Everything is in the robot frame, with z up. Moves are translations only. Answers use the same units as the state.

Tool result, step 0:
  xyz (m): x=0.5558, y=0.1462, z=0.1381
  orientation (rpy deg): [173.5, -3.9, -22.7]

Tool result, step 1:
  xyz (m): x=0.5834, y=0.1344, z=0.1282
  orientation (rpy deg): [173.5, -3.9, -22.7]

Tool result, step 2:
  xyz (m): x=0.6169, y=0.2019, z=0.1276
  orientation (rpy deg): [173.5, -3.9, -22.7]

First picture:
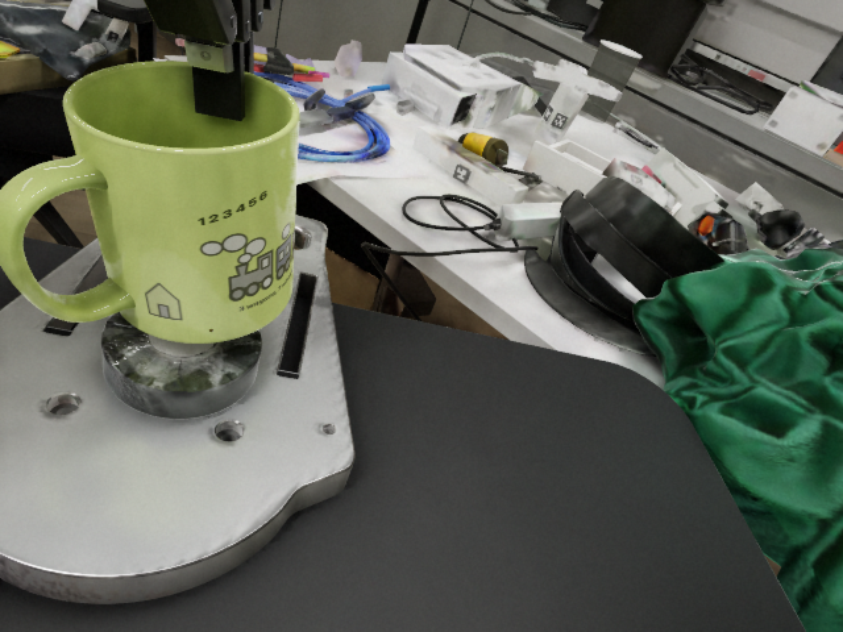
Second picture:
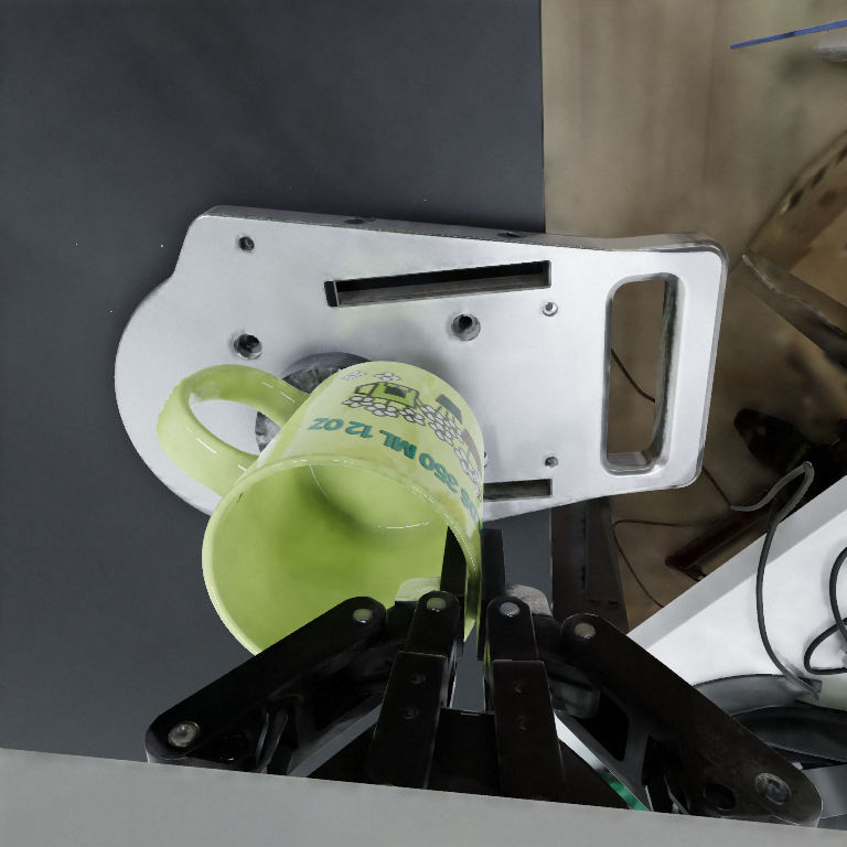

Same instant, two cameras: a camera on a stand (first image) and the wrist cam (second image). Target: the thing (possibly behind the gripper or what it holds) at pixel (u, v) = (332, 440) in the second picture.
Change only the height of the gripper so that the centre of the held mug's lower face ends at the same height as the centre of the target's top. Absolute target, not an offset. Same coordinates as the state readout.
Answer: x=0.6169, y=0.2019, z=0.1171
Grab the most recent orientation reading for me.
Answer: [173.5, -3.9, -22.7]
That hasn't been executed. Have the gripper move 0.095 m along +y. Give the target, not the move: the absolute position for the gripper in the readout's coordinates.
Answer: x=0.6169, y=0.2969, z=0.1276
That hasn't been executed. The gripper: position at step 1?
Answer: x=0.5834, y=0.1344, z=0.1282
